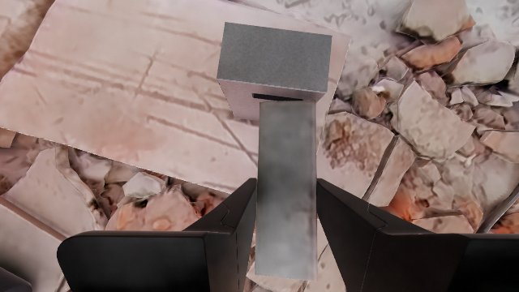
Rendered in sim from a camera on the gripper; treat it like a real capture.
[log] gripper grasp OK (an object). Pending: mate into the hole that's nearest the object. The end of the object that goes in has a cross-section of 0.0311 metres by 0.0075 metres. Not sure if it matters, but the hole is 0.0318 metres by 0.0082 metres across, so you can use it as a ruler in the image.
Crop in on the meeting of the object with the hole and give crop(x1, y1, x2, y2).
crop(160, 22, 430, 292)
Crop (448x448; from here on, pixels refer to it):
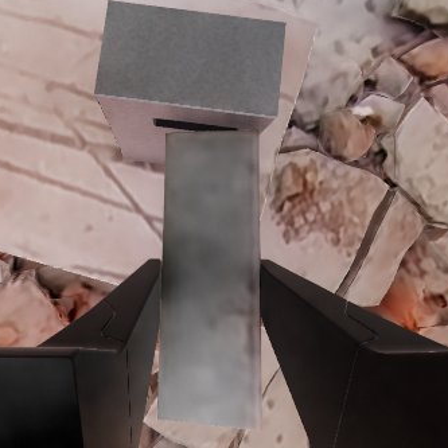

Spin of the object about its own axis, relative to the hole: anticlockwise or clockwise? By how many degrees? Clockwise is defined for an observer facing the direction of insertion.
11° anticlockwise

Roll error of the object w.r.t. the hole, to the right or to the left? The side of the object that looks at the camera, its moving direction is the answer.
left

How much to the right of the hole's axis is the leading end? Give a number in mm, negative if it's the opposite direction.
5.2

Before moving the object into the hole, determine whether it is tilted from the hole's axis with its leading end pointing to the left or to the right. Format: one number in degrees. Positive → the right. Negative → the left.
-6

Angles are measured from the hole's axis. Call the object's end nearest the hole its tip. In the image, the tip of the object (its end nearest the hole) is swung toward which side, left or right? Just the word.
left

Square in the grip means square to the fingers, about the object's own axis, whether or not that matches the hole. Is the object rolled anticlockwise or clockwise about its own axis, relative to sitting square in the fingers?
anticlockwise

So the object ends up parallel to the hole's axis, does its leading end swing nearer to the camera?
no

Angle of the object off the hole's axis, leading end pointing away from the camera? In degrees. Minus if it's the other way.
-6

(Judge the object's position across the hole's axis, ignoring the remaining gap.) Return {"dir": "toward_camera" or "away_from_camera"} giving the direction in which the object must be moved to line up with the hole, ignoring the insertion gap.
{"dir": "away_from_camera"}

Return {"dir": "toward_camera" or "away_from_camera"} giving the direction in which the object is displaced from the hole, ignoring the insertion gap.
{"dir": "toward_camera"}

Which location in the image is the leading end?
(211, 132)

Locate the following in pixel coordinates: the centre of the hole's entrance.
(197, 127)

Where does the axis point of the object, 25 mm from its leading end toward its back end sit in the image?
(211, 205)

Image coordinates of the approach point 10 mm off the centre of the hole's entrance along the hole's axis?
(193, 154)

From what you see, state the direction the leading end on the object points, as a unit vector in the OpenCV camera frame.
[0.01, -1.00, 0.00]

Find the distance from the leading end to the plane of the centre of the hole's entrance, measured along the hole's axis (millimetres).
2.8

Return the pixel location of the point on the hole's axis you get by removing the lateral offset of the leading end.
(196, 135)

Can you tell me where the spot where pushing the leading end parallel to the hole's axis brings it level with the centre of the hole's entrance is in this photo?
(212, 124)

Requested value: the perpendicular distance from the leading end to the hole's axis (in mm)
6.8
